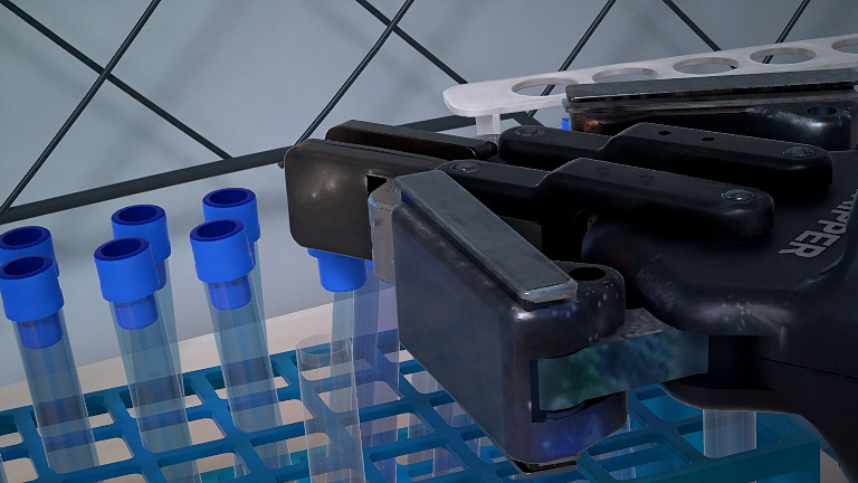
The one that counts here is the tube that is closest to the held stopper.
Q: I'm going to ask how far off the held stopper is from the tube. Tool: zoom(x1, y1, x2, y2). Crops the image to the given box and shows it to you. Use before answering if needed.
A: zoom(200, 210, 380, 390)
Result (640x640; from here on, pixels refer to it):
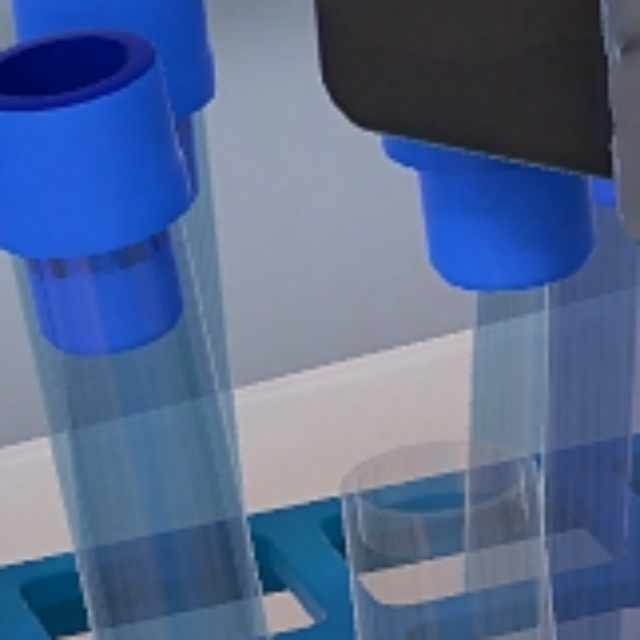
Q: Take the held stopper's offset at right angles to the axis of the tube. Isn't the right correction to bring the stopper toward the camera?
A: Yes
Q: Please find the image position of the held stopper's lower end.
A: (515, 263)
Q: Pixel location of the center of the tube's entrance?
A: (439, 479)
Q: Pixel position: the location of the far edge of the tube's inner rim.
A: (436, 447)
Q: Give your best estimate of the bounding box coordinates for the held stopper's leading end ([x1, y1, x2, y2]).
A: [431, 232, 599, 296]
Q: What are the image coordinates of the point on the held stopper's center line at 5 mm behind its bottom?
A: (504, 184)
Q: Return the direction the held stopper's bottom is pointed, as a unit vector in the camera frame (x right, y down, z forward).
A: [0.11, 0.93, 0.34]
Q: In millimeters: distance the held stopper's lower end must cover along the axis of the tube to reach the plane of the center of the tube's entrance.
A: 12.6 mm
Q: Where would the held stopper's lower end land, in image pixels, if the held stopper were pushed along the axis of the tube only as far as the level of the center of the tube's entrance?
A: (534, 461)
